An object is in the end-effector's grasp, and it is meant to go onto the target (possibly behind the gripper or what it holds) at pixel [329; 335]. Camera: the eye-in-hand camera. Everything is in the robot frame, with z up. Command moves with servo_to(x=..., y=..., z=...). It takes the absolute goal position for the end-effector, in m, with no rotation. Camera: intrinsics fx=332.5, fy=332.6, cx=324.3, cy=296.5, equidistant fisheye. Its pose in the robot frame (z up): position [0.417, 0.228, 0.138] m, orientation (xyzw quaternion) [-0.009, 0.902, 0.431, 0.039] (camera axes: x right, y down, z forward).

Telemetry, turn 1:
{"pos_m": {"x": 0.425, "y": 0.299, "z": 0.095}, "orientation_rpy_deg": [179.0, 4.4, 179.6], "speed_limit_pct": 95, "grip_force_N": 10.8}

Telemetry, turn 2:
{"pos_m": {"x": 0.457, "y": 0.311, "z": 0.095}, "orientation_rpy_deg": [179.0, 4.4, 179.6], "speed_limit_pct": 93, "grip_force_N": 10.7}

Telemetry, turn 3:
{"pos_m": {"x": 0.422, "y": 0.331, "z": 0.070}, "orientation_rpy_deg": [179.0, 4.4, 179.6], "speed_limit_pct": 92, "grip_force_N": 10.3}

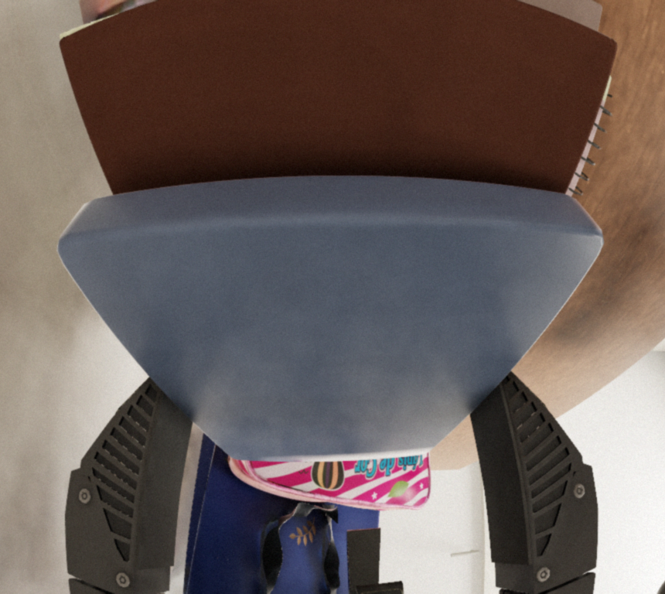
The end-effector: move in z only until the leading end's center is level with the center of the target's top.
servo_to(x=0.422, y=0.331, z=0.059)

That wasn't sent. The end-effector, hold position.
servo_to(x=0.422, y=0.331, z=0.070)
